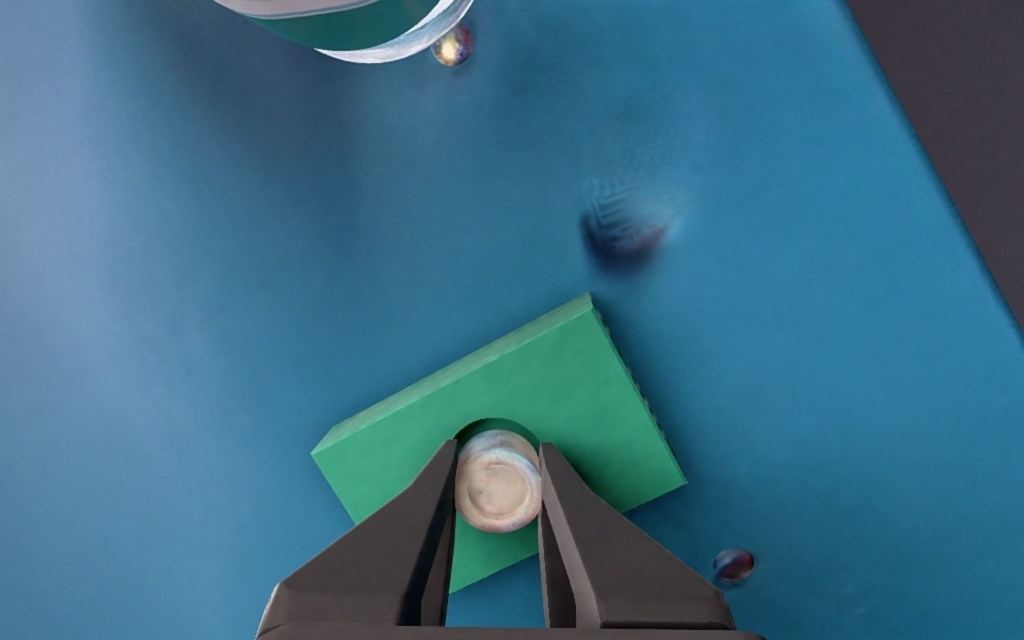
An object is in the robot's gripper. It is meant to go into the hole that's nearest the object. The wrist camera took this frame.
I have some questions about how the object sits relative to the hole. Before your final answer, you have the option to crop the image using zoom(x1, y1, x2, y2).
zoom(390, 400, 570, 580)
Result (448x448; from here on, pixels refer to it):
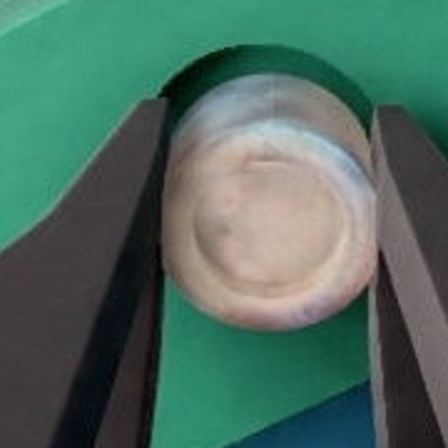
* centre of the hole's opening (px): (266, 165)
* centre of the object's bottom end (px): (269, 171)
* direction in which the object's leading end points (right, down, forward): [-0.03, -0.21, 0.98]
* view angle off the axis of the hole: 25 degrees
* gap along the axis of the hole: 3.1 mm
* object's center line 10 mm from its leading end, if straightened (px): (261, 215)
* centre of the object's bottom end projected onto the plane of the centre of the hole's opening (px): (271, 159)
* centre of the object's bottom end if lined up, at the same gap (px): (263, 178)
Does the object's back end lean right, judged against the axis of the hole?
yes
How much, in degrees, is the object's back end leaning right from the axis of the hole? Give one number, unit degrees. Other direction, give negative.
+5
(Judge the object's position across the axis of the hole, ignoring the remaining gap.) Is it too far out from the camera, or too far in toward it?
Too far in toward the camera, 0.8 mm.
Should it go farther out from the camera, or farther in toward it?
Farther out from the camera, 0.8 mm.
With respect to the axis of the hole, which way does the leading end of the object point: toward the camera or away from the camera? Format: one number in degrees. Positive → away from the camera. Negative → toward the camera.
+1
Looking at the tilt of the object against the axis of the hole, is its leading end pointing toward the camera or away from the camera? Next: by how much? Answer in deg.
1 degree away
